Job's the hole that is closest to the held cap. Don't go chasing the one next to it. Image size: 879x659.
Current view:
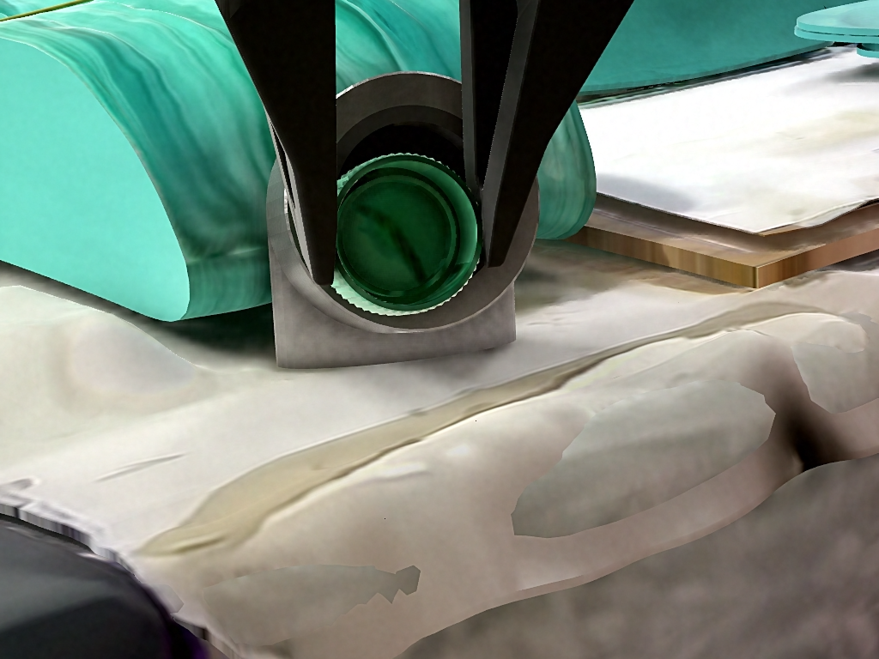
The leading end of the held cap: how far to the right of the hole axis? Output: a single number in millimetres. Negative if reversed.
-8
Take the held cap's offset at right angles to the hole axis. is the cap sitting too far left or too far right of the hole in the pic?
too far left
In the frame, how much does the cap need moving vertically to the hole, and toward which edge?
8 mm, toward the top edge
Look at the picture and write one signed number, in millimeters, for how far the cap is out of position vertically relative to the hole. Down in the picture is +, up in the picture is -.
+8 mm
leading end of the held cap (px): (390, 237)
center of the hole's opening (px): (414, 201)
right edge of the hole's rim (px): (492, 202)
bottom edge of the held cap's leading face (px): (390, 315)
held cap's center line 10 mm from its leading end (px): (399, 234)
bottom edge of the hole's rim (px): (414, 281)
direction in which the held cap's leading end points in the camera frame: [-0.20, 0.01, 0.98]
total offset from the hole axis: 11 mm
